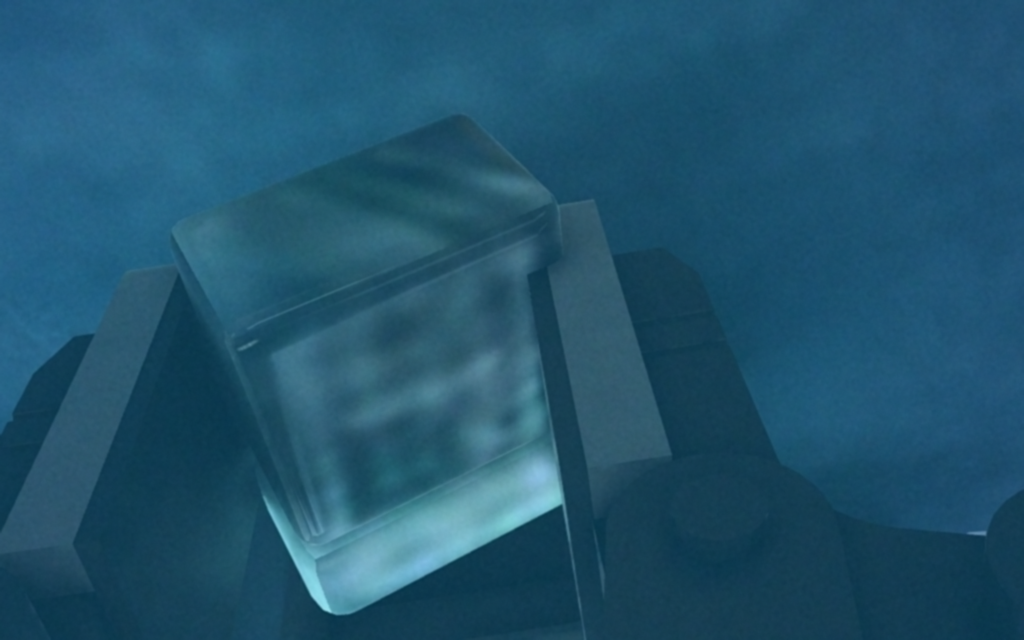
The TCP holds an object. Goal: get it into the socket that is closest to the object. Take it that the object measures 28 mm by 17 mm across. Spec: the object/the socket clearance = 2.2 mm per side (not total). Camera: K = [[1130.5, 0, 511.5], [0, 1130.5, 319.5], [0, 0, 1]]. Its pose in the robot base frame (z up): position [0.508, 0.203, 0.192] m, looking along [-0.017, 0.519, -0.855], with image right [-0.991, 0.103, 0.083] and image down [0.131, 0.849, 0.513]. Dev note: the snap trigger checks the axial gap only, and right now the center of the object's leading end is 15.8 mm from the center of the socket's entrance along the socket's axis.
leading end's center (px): x=431, y=503
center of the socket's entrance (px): x=446, y=567
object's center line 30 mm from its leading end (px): x=374, y=269
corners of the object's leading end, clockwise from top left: x=271, y=510, x=512, y=394, x=594, y=496, x=334, y=633
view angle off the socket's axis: 47.2°
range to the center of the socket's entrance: 12.7 cm
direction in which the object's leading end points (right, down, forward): [0.10, 0.72, 0.68]
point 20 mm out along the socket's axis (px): x=414, y=422
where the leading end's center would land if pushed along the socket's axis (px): x=456, y=619
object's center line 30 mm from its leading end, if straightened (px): x=371, y=227

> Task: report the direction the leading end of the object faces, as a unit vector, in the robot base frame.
[-0.02, 0.98, -0.21]

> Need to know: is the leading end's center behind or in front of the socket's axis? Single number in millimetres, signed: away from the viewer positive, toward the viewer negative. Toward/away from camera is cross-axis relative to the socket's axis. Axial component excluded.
-7.8

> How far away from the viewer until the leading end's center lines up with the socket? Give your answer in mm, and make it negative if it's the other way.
7.8

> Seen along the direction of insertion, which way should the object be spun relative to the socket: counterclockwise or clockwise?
It should be spun clockwise.

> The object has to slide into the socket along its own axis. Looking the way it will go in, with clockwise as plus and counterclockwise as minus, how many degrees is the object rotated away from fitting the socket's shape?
-23.2°

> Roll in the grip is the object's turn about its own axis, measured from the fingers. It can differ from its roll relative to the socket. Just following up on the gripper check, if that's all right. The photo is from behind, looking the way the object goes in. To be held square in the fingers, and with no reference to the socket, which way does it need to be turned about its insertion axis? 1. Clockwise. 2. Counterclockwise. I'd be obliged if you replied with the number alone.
1

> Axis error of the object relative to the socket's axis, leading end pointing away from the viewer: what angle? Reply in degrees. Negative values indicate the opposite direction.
11.9

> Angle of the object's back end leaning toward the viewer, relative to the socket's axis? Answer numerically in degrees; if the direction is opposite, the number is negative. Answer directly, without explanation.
11.9

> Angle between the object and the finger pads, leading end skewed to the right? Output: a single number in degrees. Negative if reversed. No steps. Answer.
-1.4

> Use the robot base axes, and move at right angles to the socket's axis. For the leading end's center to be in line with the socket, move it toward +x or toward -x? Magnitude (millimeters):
+x, 0.8 mm
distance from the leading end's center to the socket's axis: 7.8 mm
